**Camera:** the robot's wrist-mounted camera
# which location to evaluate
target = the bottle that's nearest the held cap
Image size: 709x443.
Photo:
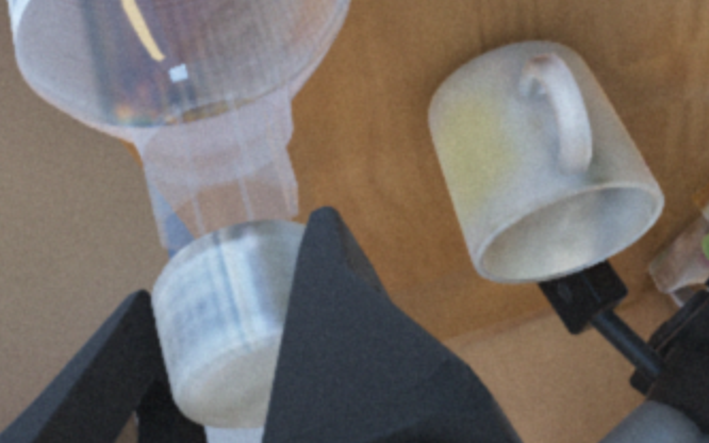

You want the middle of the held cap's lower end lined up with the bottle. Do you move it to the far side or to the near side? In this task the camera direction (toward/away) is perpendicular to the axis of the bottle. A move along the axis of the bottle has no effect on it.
near side

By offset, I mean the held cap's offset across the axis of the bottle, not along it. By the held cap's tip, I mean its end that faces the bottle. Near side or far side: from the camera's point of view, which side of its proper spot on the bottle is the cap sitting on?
Far side

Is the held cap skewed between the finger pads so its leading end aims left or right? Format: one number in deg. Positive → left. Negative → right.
2

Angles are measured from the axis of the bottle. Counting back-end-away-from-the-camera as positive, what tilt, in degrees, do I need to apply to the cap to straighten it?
7 degrees

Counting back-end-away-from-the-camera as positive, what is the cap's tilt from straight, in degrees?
-7 degrees
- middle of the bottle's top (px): (228, 217)
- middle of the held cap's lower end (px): (244, 270)
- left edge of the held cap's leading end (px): (158, 294)
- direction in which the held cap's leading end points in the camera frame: [-0.23, -0.70, 0.67]
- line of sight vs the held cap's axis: 58 degrees
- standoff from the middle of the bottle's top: 8.7 mm
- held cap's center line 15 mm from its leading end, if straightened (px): (268, 362)
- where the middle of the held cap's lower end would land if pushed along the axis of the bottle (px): (231, 221)
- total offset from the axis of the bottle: 1.6 mm
